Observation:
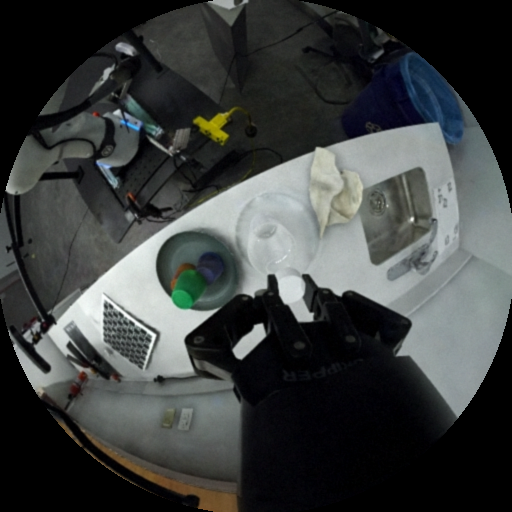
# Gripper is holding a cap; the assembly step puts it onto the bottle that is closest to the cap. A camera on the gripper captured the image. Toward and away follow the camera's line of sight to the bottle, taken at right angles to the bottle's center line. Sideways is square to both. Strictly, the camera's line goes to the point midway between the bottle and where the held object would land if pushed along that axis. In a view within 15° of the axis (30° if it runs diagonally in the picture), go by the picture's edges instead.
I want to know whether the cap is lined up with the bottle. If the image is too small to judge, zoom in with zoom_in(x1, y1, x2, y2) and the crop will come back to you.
zoom_in(220, 220, 320, 320)
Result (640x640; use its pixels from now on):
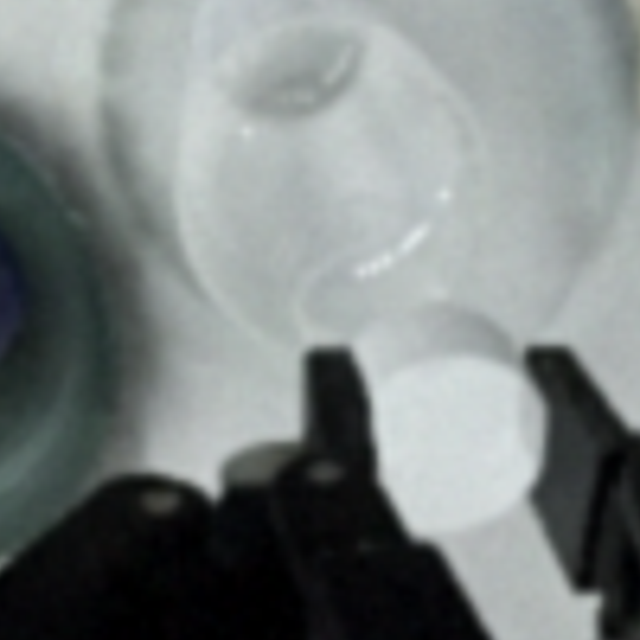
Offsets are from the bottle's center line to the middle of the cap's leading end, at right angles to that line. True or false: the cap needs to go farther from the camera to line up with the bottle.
False
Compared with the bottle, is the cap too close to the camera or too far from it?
Too far
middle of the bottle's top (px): (363, 282)
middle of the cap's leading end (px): (430, 390)
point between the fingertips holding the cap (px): (432, 403)
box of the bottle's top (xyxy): [273, 195, 451, 363]
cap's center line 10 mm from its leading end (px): (441, 422)
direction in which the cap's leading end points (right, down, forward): [-0.01, -0.35, 0.94]
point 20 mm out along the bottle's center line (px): (377, 326)
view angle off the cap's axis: 30.2 degrees
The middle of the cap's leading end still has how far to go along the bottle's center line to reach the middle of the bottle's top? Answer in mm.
Unclear from this far: about 31 to 53 mm. A closer look would settle it.
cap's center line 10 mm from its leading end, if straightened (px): (441, 421)
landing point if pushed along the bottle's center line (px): (394, 294)
